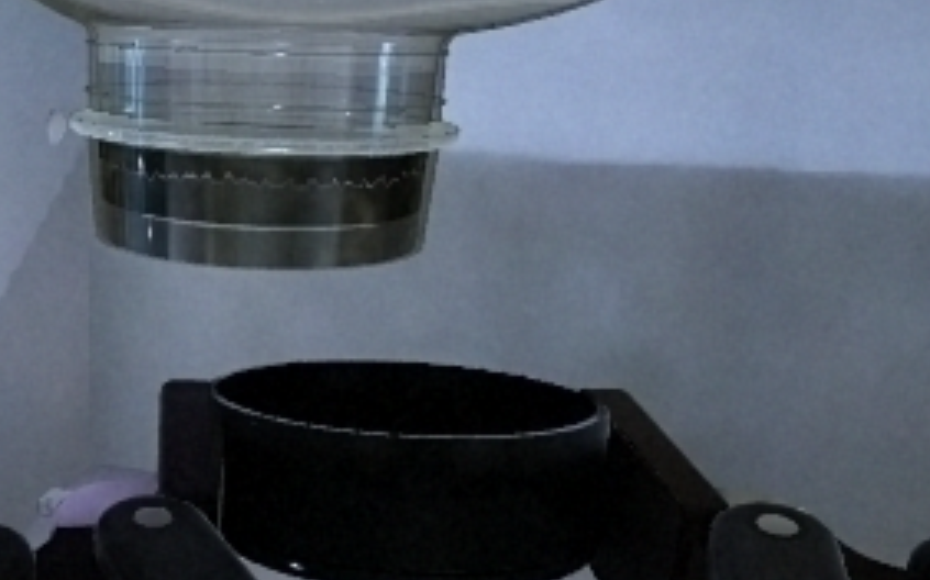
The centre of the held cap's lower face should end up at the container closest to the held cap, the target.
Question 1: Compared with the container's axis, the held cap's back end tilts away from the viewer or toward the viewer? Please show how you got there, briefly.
Leading end at [401, 392]
10 mm back along its center line: [397, 462]
If it were straight, that would be at [396, 460]
The difference has a component of 3.3 px toward the viewer
At about 2.64 px/mm, that's 3.3 / 2.64 = 1.2 mm
Its back end leans asin(1.2 / 10) = 7° that way, so its leading end points away from the viewer
Answer: toward
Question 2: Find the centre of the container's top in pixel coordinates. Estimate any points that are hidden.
[258, 236]
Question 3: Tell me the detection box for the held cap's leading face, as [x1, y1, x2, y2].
[205, 359, 610, 439]
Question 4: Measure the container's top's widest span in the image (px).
332
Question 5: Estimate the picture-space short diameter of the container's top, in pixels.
62
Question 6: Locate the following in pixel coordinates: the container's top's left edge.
[96, 227]
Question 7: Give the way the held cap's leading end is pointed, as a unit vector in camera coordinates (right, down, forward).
[0.02, -0.99, -0.16]
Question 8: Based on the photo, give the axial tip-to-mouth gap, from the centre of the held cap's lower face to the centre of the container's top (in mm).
18.0
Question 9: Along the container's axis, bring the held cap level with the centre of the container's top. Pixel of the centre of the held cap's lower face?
[411, 265]
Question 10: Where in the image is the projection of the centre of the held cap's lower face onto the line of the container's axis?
[253, 351]
